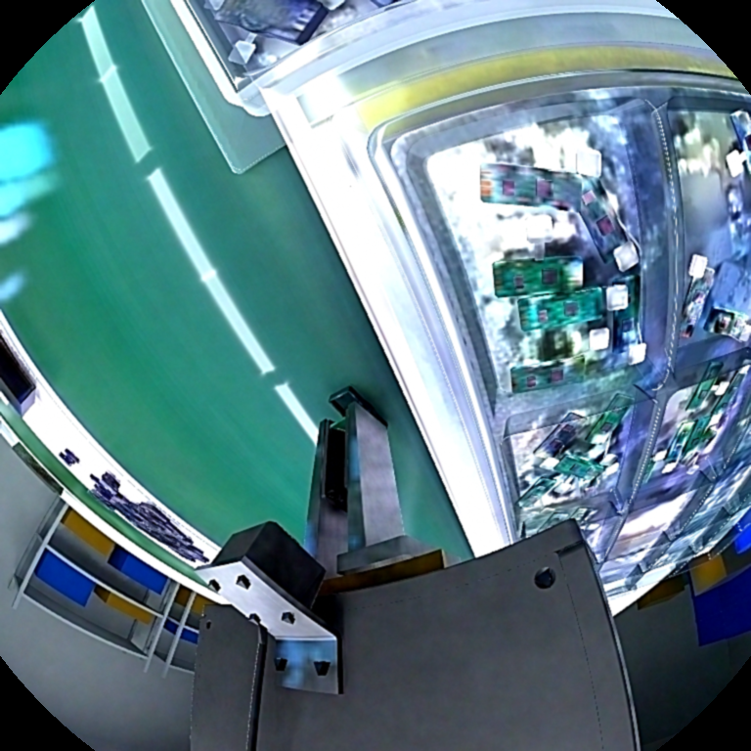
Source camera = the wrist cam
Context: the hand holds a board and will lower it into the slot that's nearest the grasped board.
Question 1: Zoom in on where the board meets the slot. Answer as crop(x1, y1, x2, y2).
crop(300, 380, 400, 480)
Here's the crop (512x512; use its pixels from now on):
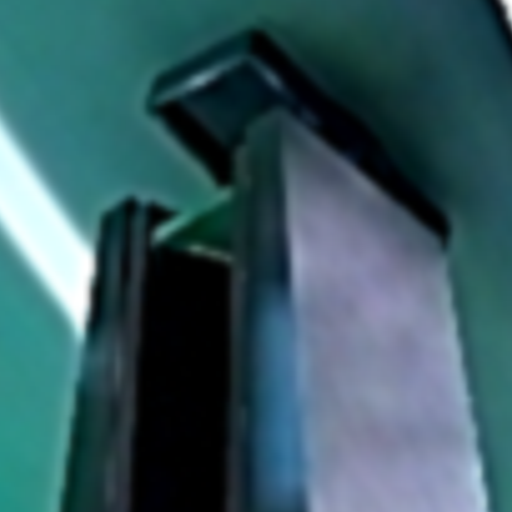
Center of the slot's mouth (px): (298,181)
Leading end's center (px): (282,238)
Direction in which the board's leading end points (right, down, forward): [-0.28, -0.81, 0.52]
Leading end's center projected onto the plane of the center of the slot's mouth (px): (298,179)
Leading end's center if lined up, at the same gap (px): (281,240)
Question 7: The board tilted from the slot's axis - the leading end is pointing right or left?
Left
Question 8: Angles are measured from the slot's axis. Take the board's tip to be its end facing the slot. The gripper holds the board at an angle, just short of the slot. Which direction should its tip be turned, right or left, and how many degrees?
Right, 28 degrees
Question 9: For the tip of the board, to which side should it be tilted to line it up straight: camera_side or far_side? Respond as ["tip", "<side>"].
["tip", "far_side"]
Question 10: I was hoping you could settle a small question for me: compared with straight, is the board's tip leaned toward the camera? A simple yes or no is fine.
Yes
